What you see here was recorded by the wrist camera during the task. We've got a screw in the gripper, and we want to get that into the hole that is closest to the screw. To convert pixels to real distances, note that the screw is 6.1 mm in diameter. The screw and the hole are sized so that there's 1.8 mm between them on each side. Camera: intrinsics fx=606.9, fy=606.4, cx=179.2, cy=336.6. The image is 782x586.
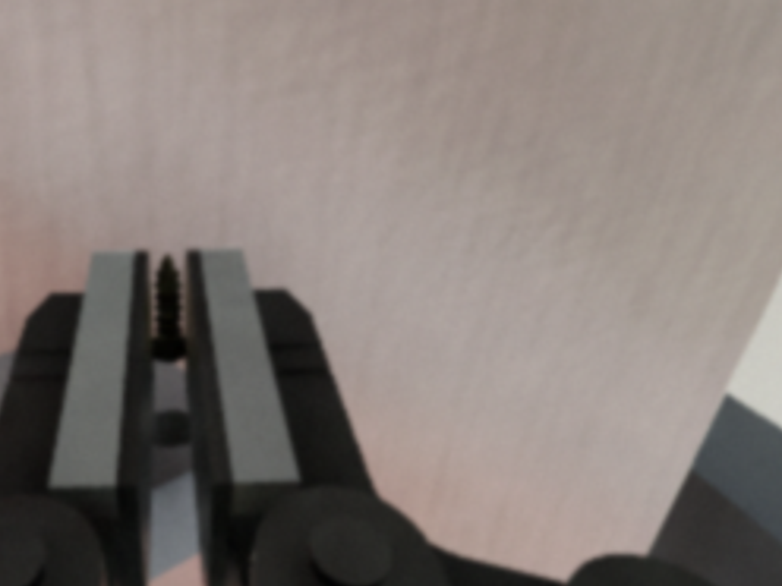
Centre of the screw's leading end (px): [169, 354]
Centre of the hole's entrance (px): [171, 427]
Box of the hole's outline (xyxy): [139, 410, 202, 447]
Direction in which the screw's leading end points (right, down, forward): [0.01, 0.86, 0.51]
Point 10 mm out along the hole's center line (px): [170, 372]
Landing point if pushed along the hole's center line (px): [169, 449]
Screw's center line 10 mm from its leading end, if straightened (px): [168, 286]
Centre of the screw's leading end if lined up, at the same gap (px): [170, 336]
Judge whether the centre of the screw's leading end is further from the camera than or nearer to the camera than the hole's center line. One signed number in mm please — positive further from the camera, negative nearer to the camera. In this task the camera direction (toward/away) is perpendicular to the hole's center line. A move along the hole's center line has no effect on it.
-5.4
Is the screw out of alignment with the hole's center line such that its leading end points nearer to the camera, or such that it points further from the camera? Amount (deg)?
4° further
